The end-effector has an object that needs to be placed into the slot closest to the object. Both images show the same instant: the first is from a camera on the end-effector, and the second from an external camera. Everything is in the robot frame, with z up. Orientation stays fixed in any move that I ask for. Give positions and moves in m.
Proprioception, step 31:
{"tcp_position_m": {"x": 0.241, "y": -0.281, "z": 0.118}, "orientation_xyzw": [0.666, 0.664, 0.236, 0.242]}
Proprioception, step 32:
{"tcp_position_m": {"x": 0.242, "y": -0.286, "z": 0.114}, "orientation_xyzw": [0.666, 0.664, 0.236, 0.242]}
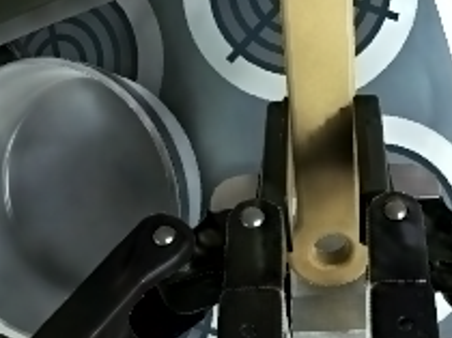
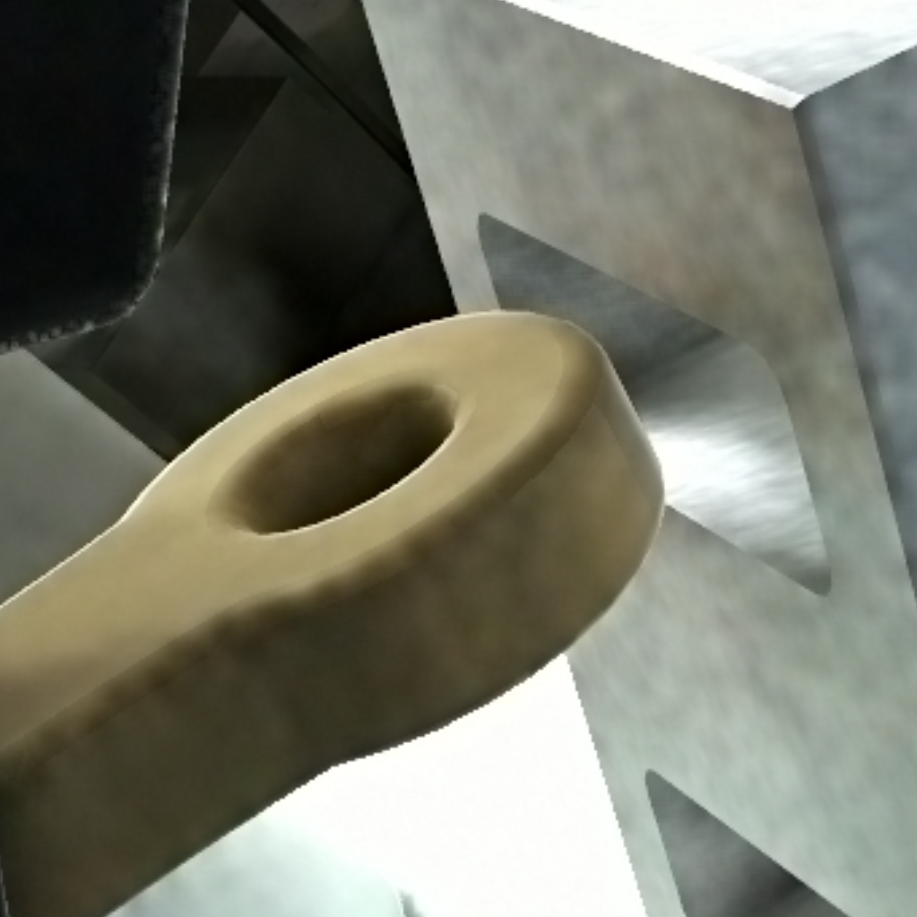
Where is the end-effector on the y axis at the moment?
-0.286 m

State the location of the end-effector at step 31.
{"x": 0.241, "y": -0.281, "z": 0.118}

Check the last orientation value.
[0.666, 0.664, 0.236, 0.242]
